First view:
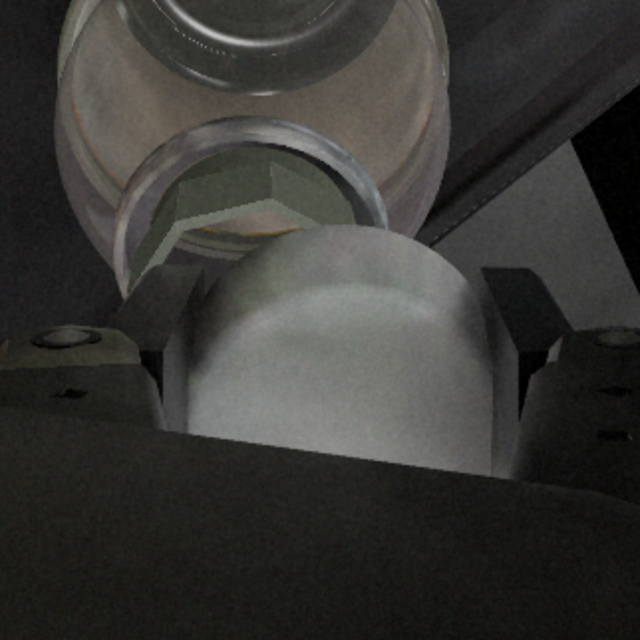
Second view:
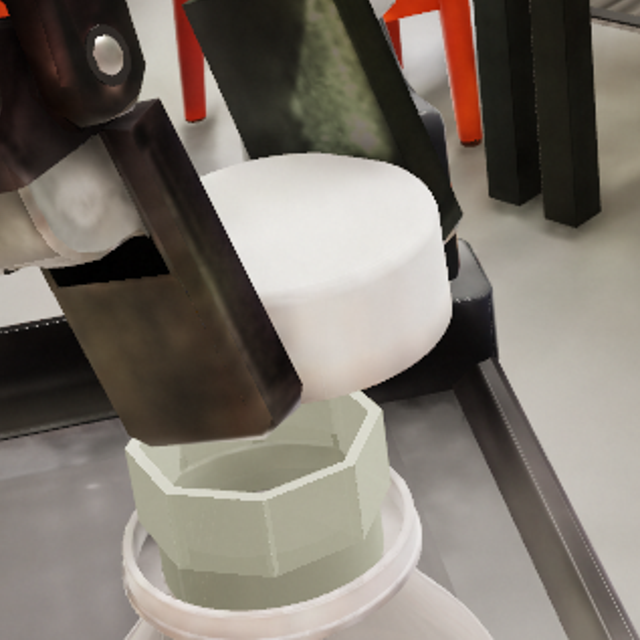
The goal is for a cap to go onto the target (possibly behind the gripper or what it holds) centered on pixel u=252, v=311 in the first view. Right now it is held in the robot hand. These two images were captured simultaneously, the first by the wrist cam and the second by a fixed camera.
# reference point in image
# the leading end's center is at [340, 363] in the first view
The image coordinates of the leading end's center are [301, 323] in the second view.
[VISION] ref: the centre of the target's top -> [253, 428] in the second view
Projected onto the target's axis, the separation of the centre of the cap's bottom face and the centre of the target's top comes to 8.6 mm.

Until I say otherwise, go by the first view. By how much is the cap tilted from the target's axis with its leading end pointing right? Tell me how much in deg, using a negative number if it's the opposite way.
1.3

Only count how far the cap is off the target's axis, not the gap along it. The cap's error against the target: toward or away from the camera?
Away

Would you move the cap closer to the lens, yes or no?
Yes
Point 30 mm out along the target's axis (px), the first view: [248, 475]
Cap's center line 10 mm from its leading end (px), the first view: [342, 417]
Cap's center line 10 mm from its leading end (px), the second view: [290, 247]
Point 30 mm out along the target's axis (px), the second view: [215, 192]
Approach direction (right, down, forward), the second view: [0.09, 0.87, 0.48]
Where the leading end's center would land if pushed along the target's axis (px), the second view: [310, 386]
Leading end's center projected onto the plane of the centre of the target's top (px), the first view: [337, 321]

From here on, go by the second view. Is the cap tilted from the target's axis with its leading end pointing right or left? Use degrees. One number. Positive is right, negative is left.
0.6
